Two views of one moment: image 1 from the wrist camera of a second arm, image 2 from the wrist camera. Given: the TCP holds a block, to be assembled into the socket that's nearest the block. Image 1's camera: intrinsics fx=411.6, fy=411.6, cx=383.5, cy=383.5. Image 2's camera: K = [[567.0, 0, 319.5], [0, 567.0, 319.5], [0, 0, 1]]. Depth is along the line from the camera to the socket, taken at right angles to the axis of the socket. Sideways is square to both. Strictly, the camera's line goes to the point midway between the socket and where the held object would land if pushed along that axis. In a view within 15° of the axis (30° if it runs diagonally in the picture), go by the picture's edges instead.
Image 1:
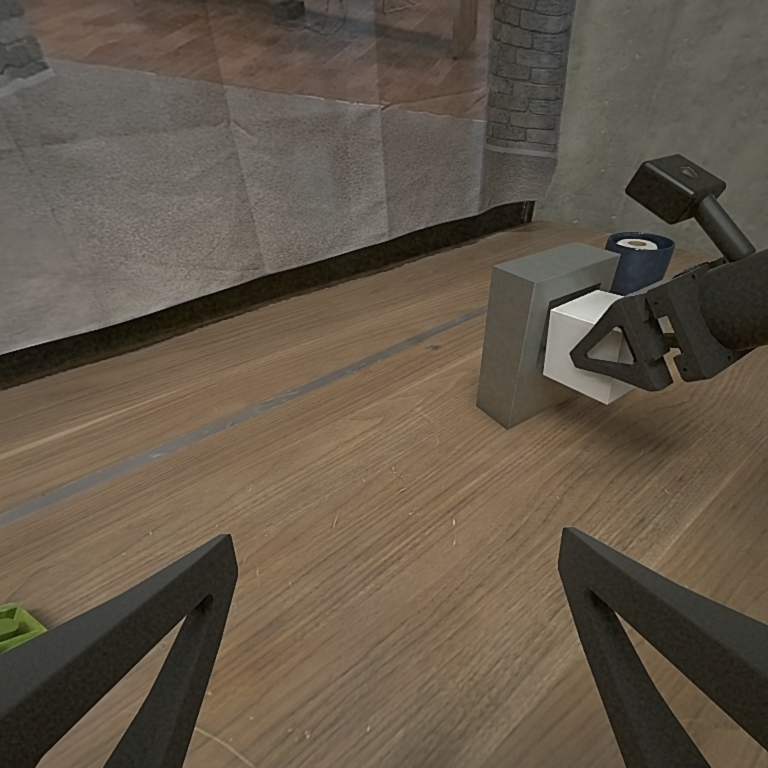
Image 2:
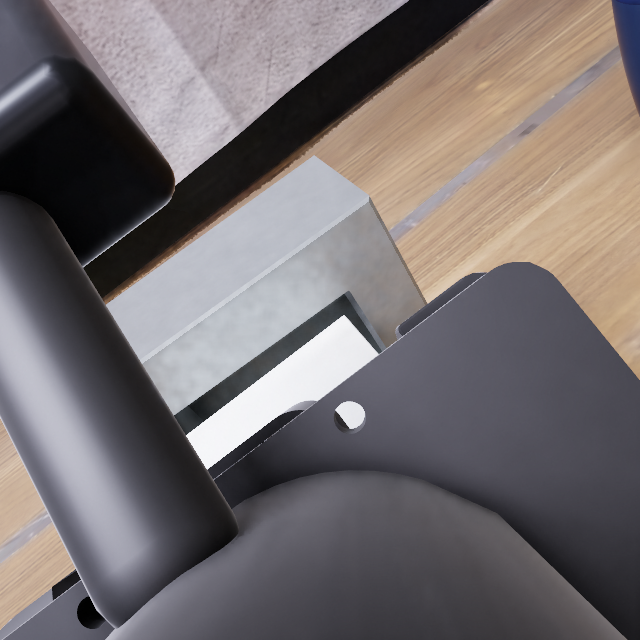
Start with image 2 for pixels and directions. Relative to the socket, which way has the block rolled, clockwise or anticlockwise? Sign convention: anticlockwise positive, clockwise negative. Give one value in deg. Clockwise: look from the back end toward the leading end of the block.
1
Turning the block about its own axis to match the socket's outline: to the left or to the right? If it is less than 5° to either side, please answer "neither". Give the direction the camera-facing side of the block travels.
neither
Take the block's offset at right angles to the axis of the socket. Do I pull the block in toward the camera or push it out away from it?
Pull it in toward the camera, 3.4 mm.
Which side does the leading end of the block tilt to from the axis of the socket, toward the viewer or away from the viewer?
away
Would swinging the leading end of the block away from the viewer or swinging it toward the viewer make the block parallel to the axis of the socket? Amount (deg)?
toward, 5°
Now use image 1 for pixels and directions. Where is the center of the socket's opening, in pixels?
(567, 327)
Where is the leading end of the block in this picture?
(569, 332)
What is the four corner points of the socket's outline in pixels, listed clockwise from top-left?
(549, 301), (601, 282), (582, 348), (534, 370)
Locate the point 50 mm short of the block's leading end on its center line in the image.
(621, 351)
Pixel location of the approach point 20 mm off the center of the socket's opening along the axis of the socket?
(585, 335)
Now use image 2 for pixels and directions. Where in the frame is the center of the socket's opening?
(312, 420)
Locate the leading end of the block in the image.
(317, 438)
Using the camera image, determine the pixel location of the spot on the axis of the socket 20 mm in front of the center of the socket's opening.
(333, 460)
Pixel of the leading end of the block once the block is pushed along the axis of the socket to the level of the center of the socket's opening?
(312, 429)
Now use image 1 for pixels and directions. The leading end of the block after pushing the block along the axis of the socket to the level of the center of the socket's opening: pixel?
(565, 330)
